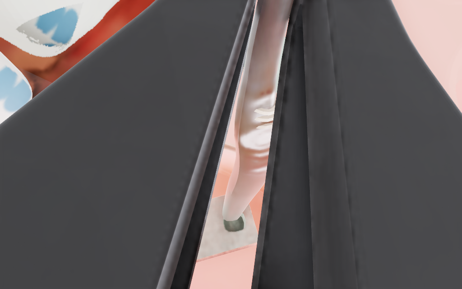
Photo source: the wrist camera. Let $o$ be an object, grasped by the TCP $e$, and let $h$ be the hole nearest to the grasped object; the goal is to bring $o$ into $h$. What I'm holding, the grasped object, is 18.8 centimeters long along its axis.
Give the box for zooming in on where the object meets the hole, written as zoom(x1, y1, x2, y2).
zoom(170, 170, 270, 270)
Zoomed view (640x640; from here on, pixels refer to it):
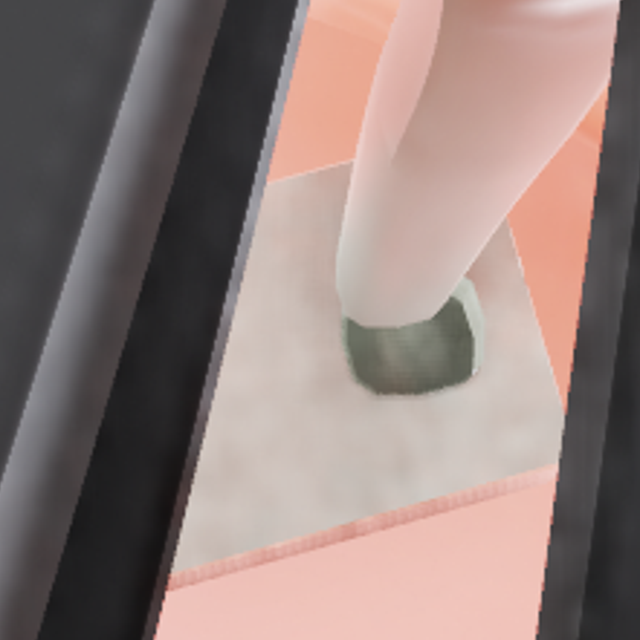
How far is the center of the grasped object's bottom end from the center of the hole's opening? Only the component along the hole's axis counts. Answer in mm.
Hard to tell from nearly end-on: about 0 to 22 mm. A side view would help.
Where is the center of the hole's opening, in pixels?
(412, 330)
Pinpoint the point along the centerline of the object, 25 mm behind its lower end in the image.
(417, 198)
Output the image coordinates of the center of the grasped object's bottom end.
(391, 279)
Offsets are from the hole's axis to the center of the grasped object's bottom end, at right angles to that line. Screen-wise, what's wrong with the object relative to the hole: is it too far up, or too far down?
It's too far up on the screen.
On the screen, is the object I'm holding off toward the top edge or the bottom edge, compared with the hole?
top
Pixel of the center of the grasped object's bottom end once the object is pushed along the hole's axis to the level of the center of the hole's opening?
(388, 288)
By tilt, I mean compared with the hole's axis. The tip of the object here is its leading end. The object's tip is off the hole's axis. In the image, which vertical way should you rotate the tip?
Up
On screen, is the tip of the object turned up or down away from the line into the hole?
down
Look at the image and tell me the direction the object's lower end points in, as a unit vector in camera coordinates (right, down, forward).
[-0.07, 0.36, 0.93]
